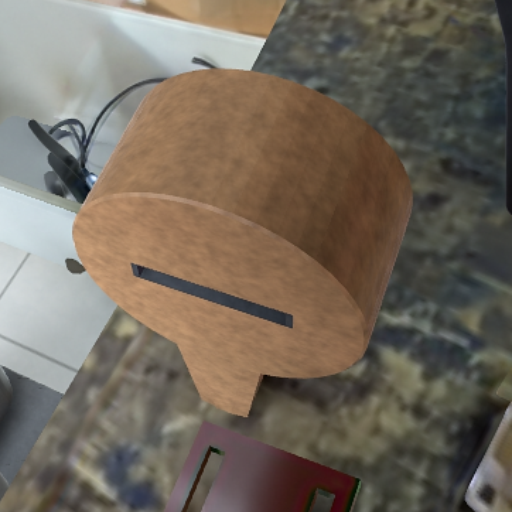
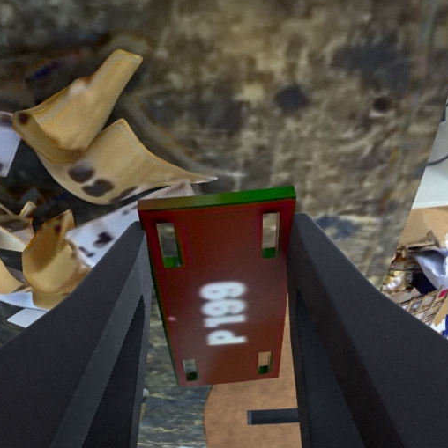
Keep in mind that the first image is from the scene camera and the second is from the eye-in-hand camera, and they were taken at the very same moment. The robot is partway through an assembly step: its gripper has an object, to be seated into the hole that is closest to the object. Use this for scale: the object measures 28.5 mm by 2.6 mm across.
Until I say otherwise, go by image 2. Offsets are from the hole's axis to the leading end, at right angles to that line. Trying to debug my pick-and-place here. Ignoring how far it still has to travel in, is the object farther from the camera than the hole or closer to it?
Farther
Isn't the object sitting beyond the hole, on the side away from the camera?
Yes
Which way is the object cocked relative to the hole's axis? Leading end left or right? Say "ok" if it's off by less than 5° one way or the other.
ok
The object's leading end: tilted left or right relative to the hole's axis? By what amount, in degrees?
left, 1°
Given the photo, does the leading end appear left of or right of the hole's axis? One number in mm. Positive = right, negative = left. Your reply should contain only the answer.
-22.0
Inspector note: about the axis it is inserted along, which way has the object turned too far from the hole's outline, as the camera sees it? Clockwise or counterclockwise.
counterclockwise
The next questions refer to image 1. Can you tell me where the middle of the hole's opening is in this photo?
(209, 294)
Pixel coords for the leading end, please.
(278, 451)
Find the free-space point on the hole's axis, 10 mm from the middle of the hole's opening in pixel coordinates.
(190, 337)
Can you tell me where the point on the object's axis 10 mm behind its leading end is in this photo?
(258, 503)
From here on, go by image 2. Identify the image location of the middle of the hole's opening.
(301, 415)
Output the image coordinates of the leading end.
(227, 379)
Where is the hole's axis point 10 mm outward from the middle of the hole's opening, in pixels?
(303, 404)
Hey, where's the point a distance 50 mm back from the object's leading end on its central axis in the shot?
(222, 288)
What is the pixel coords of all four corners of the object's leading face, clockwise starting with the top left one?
(177, 379), (277, 369), (278, 377), (177, 387)
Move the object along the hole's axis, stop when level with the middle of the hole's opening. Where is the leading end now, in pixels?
(230, 406)
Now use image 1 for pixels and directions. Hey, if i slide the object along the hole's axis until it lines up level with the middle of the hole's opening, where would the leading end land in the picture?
(318, 341)
